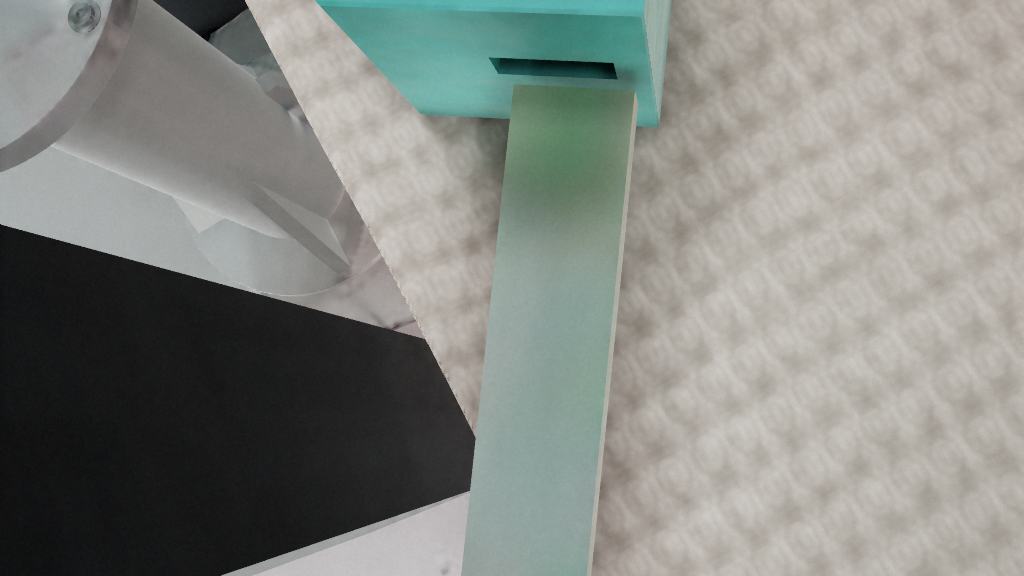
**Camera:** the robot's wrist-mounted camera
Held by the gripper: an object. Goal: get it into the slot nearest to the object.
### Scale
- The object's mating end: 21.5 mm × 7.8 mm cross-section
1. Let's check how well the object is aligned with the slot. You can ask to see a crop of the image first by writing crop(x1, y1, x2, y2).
crop(390, 0, 880, 490)
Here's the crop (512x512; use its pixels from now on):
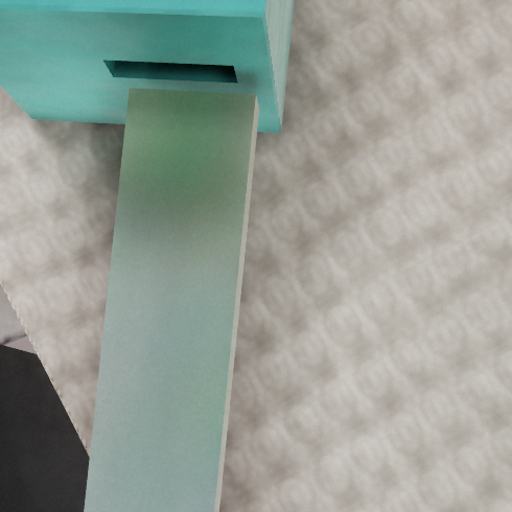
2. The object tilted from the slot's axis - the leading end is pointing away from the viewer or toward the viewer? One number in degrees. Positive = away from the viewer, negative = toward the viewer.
0
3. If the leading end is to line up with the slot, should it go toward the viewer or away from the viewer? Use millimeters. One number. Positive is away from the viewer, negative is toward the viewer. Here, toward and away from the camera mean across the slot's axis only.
0
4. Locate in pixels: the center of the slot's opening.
x=171, y=71
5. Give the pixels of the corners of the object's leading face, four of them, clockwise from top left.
x=129, y=87, x=256, y=92, x=259, y=107, x=137, y=102
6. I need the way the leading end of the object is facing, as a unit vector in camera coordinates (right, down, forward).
[0.11, -0.99, 0.10]
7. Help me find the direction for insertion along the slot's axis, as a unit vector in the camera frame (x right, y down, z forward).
[0.11, -0.99, 0.11]
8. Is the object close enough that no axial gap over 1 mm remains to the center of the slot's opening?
no
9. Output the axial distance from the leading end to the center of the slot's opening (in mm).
4 mm
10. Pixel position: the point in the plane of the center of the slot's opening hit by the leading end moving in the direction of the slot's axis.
x=197, y=73
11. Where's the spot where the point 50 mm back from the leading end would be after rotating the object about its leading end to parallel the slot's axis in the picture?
x=162, y=389
